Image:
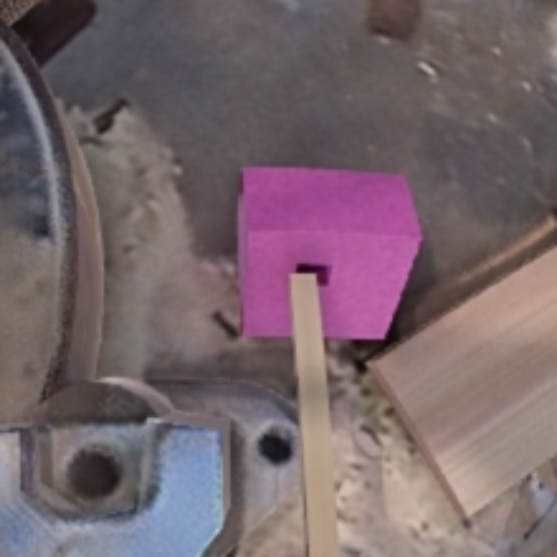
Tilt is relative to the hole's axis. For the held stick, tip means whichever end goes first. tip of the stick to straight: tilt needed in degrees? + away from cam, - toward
+6°
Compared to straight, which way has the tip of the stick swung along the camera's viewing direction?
Toward the camera
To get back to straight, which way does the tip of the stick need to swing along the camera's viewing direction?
Away from the camera
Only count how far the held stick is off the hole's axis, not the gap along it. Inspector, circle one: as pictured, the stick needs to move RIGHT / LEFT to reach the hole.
Right
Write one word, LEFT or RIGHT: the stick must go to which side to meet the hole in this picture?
RIGHT
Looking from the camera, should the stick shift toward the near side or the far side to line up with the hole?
Far side
